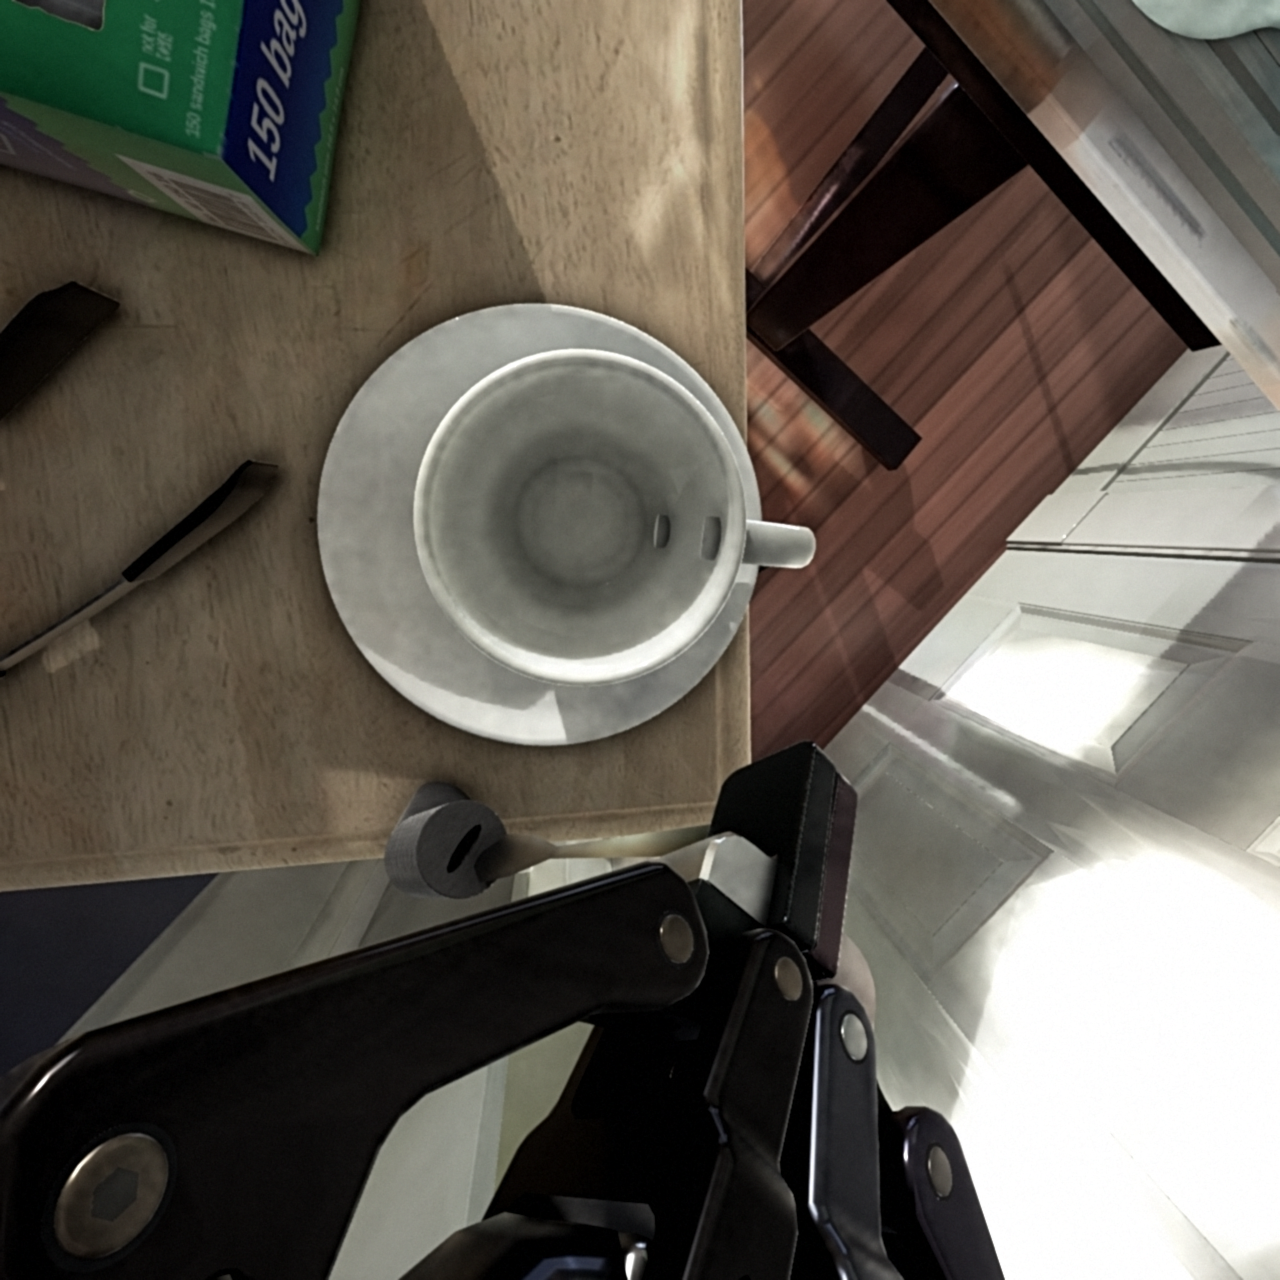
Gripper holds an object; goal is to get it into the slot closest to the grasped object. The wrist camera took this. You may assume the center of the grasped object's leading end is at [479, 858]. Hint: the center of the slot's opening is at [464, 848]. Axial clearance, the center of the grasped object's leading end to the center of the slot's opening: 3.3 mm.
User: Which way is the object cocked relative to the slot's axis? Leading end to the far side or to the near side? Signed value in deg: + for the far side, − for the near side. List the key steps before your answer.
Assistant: If it were straight, the object would be seen about 19° from end-on
It's seen about 19° from end-on
Its tail end leans 19 - 19 = 0°
Final answer: 0

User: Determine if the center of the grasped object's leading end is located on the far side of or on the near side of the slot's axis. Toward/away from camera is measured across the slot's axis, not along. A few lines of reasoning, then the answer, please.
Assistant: Leading end at [479, 858], slot at [464, 848]
Gap along the axis ≈ 3.3 mm
Pushed straight in, it lands at [476, 859]
Its miss has a component of 11.5 px to the far side
Scale that way ≈ 2.75 px/mm
Offset = 11.5 / 2.75 = 4.2 mm
Final answer: far side

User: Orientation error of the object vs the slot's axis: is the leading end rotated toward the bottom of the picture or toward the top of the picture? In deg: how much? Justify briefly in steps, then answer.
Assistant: Leading end at [479, 858]
50 mm back along its center line: [536, 853]
If it were straight, that would be at [537, 852]
The difference has a component of 1.5 px toward the bottom of the picture
At about 3.55 px/mm, that's 1.5 / 3.55 = 0.4 mm
Its tail end leans asin(0.4 / 50) = 0° that way
Final answer: 0°

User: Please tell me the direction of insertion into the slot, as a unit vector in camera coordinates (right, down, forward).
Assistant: [-0.53, 0.30, 0.79]

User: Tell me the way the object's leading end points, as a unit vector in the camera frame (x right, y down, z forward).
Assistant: [-0.53, 0.29, 0.80]
